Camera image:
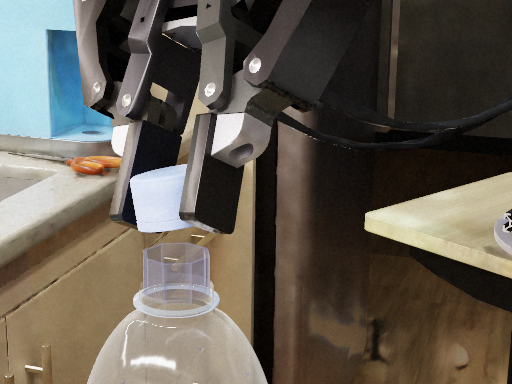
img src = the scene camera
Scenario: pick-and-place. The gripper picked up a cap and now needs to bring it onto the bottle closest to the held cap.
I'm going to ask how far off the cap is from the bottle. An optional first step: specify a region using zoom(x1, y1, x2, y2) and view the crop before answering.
zoom(120, 120, 280, 280)
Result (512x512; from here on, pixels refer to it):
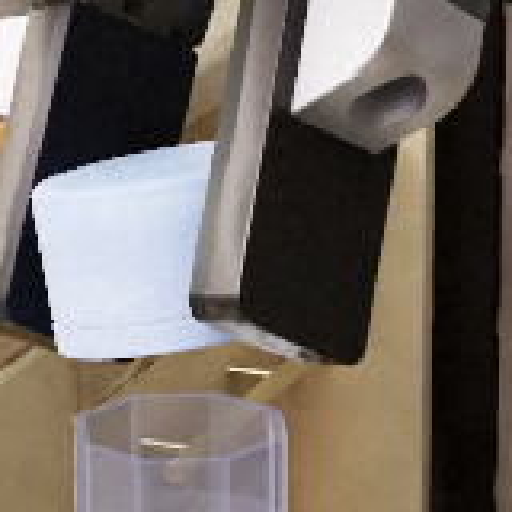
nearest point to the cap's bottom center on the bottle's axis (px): (178, 342)
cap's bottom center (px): (192, 326)
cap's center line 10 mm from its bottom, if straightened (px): (192, 239)
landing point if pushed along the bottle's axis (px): (193, 409)
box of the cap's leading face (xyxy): [58, 293, 325, 360]
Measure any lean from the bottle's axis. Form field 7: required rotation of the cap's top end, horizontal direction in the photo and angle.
Right, 10°
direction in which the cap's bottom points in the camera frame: [0.17, 0.97, 0.15]
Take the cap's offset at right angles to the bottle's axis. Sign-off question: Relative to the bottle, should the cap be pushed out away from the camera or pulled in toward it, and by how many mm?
In toward the camera, 6 mm
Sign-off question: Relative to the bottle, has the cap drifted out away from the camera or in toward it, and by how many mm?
Out away from the camera, 6 mm
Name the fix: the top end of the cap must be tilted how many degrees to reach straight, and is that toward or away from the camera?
8 degrees toward the camera
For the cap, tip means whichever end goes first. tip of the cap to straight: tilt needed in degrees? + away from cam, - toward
+8°
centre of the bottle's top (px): (179, 426)
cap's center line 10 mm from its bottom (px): (176, 238)
